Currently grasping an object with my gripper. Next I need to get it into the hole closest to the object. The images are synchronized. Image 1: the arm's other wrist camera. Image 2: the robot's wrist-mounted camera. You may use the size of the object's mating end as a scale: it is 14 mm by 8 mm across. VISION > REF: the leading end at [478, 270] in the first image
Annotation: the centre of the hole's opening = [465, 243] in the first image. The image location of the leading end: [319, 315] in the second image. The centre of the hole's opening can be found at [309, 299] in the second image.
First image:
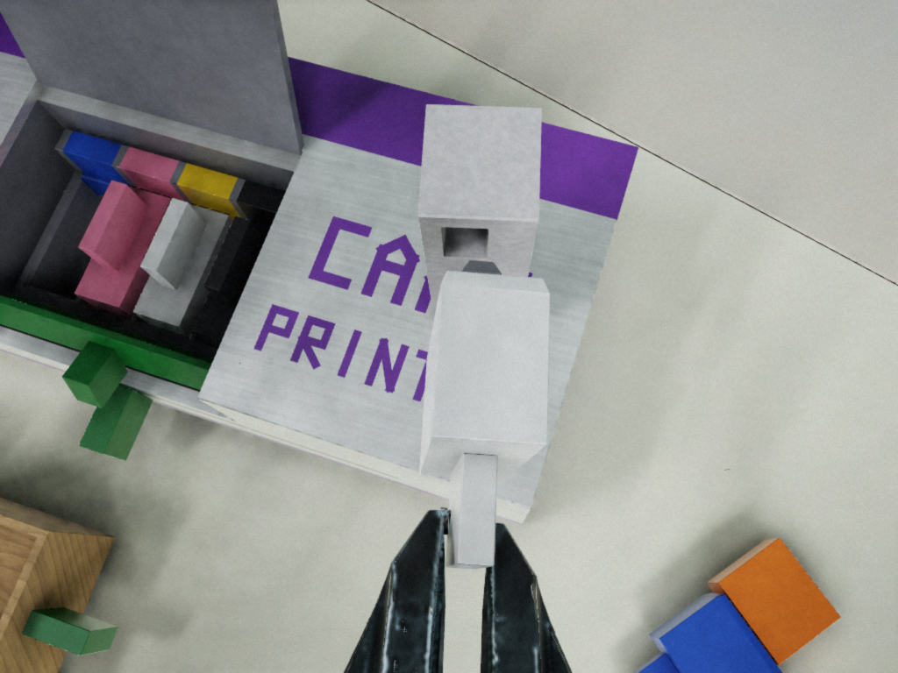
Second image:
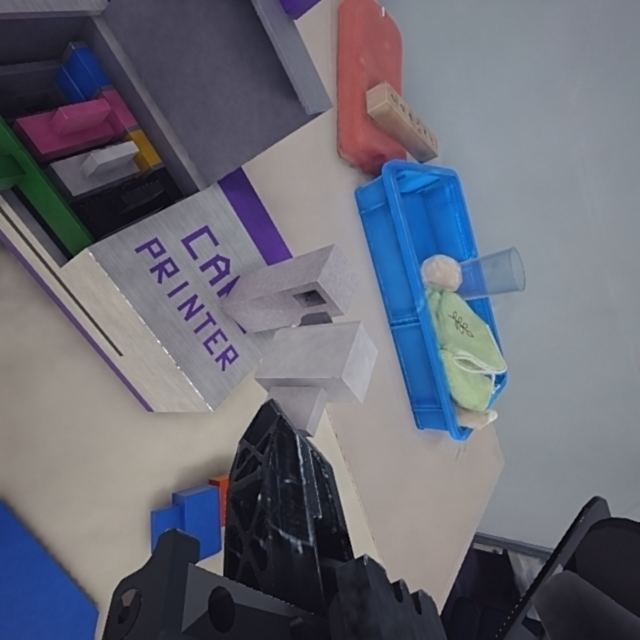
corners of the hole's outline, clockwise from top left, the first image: [440, 226], [488, 228], [487, 258], [443, 256]
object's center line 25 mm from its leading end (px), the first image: [472, 387]
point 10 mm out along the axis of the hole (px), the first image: [462, 285]
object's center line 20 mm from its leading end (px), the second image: [305, 349]
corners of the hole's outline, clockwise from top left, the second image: [291, 295], [315, 289], [327, 303], [303, 308]
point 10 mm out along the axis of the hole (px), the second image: [302, 314]
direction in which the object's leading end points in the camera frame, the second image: [0.32, -0.75, 0.57]
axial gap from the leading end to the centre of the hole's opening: 9.9 mm
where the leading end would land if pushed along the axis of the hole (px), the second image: [326, 300]
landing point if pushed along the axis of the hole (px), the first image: [480, 227]
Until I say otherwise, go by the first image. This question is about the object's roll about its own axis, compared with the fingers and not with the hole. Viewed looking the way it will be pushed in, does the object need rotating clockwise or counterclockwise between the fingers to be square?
counterclockwise
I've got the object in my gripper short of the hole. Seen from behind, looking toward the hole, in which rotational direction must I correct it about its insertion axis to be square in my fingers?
Counter-clockwise
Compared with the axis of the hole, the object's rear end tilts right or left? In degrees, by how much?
0°
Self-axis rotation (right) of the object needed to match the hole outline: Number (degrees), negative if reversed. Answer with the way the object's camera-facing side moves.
-6
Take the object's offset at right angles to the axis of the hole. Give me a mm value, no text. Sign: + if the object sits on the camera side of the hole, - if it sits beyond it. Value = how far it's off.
8.9
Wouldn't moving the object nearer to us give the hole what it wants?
No
